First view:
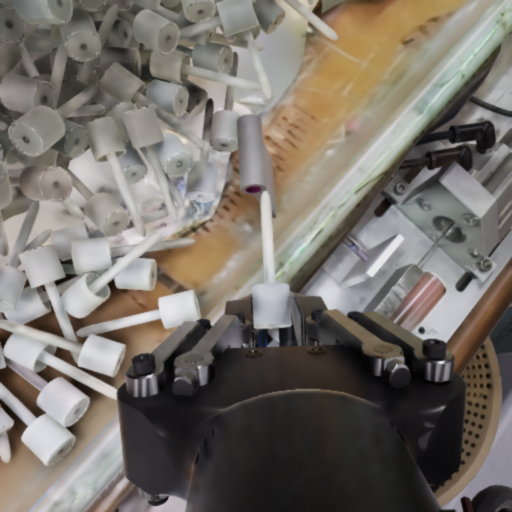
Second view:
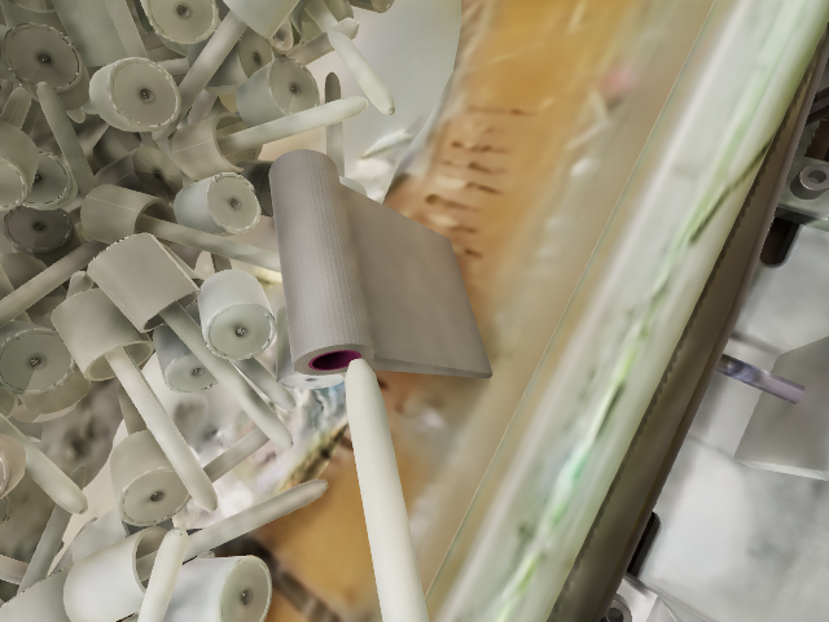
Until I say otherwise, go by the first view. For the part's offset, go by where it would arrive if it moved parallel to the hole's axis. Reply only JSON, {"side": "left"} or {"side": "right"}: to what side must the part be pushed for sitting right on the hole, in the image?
{"side": "left"}
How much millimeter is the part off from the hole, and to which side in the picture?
6.4 mm to the right
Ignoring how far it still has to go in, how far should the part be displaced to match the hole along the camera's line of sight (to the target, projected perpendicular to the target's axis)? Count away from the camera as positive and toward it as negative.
+3.1 mm
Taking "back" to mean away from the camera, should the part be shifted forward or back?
back
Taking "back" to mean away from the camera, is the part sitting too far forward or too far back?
too far forward
